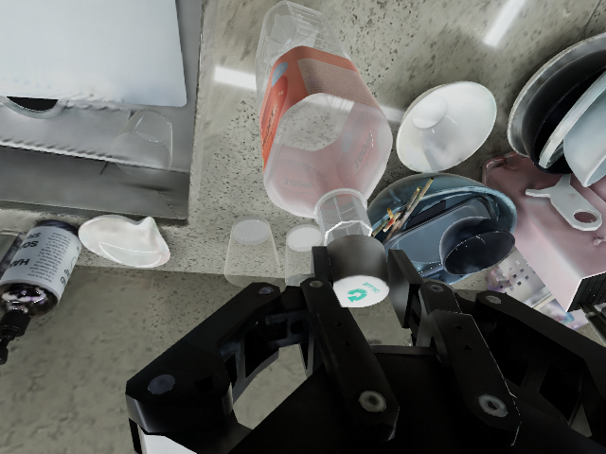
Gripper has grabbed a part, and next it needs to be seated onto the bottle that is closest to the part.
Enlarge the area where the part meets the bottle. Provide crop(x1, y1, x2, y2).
crop(310, 190, 420, 300)
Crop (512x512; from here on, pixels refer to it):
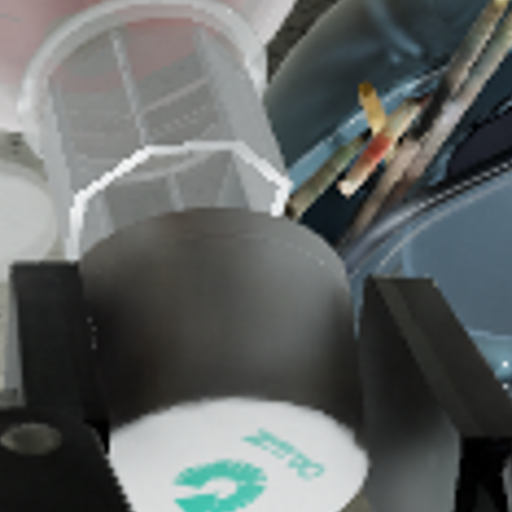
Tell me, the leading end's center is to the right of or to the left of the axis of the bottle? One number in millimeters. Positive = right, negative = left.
0
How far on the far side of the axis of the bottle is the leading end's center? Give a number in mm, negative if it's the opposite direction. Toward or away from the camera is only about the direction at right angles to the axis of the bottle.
0
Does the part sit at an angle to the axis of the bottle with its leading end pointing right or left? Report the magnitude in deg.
9° right
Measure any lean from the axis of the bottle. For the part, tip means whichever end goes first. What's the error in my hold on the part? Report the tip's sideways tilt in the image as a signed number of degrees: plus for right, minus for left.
9°
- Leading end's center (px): (202, 300)
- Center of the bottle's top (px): (176, 220)
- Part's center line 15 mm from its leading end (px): (213, 411)
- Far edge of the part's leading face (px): (225, 381)
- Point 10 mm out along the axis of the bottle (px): (195, 286)
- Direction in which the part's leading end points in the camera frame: [0.02, -0.74, 0.67]
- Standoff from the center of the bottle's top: 12 mm
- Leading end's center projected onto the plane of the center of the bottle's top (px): (179, 222)
